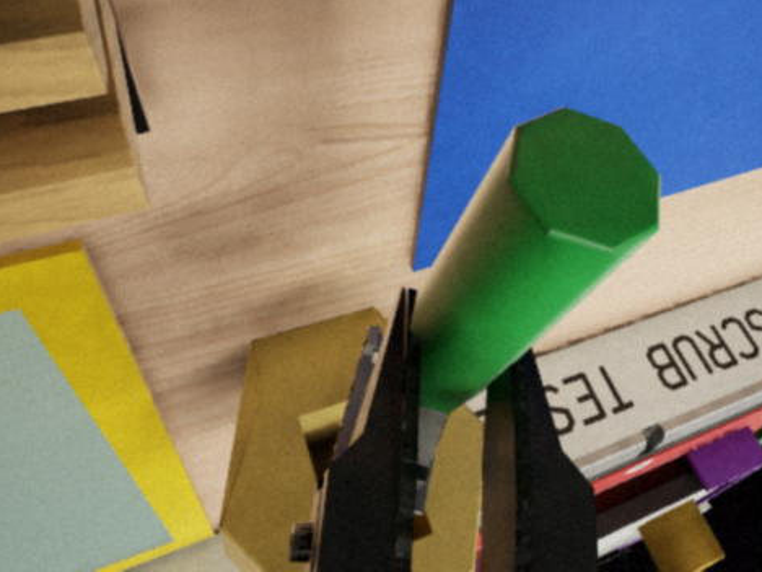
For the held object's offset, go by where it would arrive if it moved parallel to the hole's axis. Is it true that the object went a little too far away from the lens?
Yes
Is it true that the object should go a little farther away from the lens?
No
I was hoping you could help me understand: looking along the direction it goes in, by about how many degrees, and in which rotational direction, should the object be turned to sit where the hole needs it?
33° counterclockwise
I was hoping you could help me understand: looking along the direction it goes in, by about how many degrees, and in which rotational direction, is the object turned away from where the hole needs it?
33° clockwise
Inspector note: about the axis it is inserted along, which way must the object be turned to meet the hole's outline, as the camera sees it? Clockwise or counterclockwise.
counterclockwise
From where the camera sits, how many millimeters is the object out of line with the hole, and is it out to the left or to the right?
2.7 mm, to the right
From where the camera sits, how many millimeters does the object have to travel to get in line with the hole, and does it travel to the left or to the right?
2.7 mm, to the left
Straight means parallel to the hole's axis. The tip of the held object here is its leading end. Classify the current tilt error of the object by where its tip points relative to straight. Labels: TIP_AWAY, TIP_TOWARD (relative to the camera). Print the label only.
TIP_AWAY
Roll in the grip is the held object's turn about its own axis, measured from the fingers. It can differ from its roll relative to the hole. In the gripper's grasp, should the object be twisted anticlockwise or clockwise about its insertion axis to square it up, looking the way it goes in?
Anticlockwise
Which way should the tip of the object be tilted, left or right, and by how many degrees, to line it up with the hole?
Right, 7 degrees
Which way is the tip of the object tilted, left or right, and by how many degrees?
Left, 7 degrees
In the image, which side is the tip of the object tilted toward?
Left
